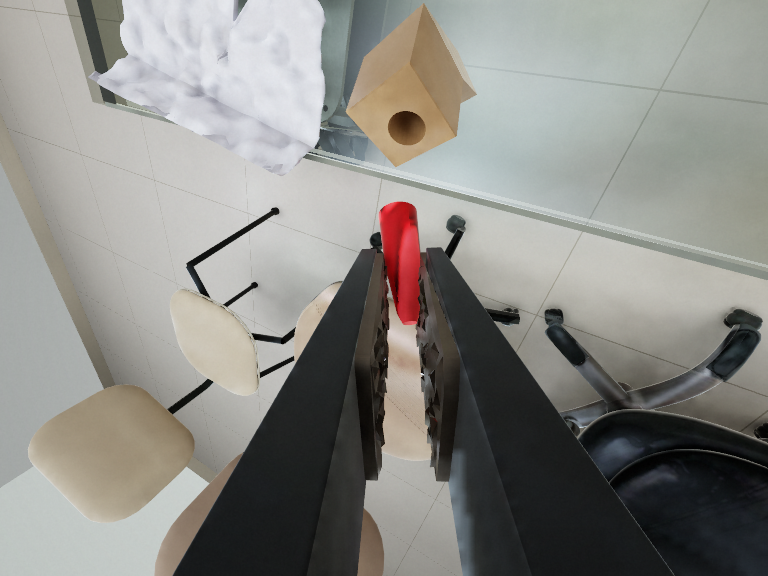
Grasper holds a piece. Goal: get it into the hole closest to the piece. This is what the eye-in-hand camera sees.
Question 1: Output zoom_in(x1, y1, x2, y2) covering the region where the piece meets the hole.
zoom_in(210, 0, 540, 330)
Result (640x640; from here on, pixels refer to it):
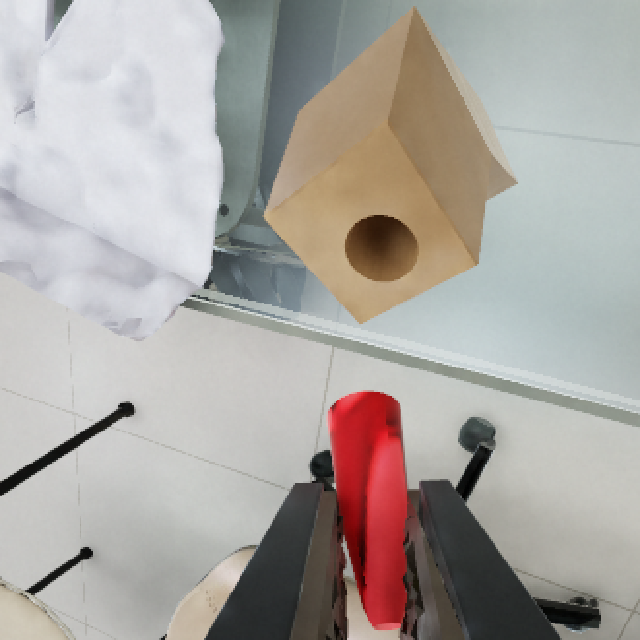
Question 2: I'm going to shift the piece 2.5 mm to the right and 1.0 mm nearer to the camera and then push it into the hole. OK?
No. That move goes the wrong way. Swing the piece's tail end 14.1 degrees to the left and 2.5 degrees further from the camera, pivoting on its leading end. Shift the piece 2.5 mm to the left and 1.0 mm nearer to the camera. Then slide it straight in.
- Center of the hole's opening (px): (381, 250)
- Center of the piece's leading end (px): (364, 416)
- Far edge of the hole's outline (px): (375, 281)
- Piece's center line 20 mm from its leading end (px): (377, 538)
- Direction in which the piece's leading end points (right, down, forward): [-0.07, -0.91, 0.40]
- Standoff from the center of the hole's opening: 32.6 mm
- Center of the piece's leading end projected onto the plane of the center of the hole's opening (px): (394, 259)
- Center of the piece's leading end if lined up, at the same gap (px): (348, 408)
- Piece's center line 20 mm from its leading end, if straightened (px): (340, 538)
